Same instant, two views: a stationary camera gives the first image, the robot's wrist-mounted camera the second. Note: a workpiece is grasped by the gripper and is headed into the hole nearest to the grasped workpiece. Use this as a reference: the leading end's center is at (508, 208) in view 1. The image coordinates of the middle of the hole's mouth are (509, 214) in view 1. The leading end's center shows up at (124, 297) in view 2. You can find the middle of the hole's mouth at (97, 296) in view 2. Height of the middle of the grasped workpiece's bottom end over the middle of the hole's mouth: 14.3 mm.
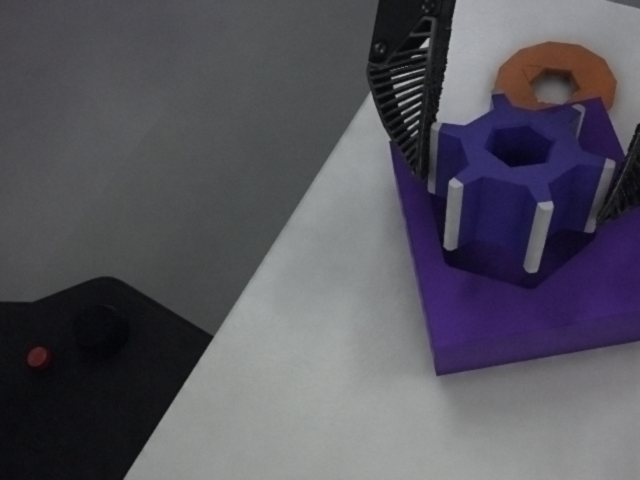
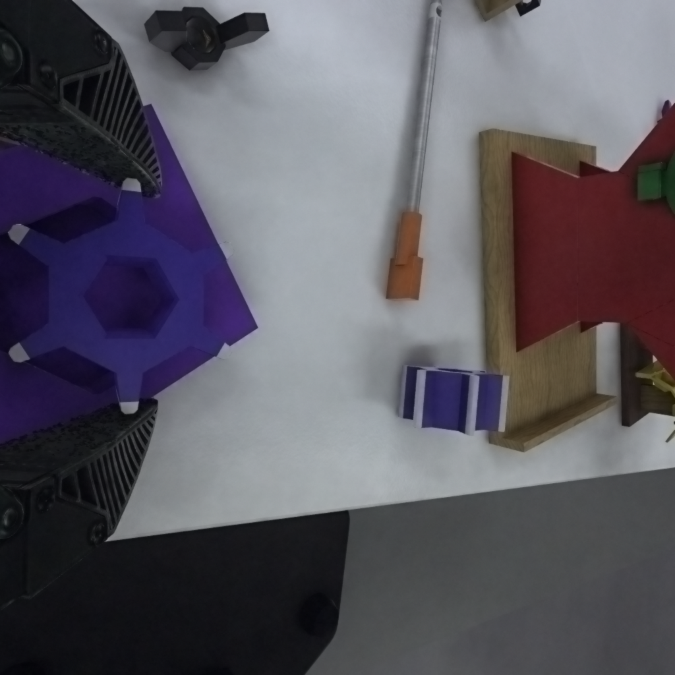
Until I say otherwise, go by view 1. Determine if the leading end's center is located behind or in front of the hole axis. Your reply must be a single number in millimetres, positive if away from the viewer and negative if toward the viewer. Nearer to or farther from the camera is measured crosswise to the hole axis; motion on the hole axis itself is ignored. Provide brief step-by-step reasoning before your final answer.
View 1: leading end at (508, 208), hole at (509, 214)
View 2: leading end at (124, 297), hole at (97, 296)
Let g be the gap along the axis, d the offset away from view 1's camera, and s the offset to the right in view 1
s ≈ -1.0 mm
In view 1 it looks 2.3 mm out along the axis: 0.49 g + 0.87 d = 2.3
In view 2 it looks 9.0 mm out along the axis: 0.25 g - 0.96 d - 0.15 s = 9.0
Solving: g = 14.4 mm, d = -5.5 mm
=> -5.5
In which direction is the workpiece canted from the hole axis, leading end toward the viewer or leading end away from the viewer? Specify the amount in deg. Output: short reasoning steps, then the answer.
If it were straight, the workpiece would be seen about 30° from end-on
It's seen about 44° from end-on
Its rear end leans 44 - 30 = 14° away from the viewer, so its leading end points toward the viewer
=> 14° toward
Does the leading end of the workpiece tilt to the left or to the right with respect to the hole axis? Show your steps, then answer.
Leading end at (508, 208)
30 mm back along its center line: (517, 156)
If it were straight, that would be at (512, 170)
The difference has a component of 3.1 px to the right
At about 2.62 px/mm, that's 3.1 / 2.62 = 1.2 mm
Its rear end leans asin(1.2 / 30) = 2° that way, so its leading end points to the left
=> left
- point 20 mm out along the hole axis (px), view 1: (512, 191)
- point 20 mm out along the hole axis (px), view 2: (112, 297)
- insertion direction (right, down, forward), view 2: [-0.63, -0.07, 0.77]
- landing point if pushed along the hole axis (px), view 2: (112, 297)
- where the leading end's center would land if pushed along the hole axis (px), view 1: (506, 224)
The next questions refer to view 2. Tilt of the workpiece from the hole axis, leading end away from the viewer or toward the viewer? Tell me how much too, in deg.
14° away
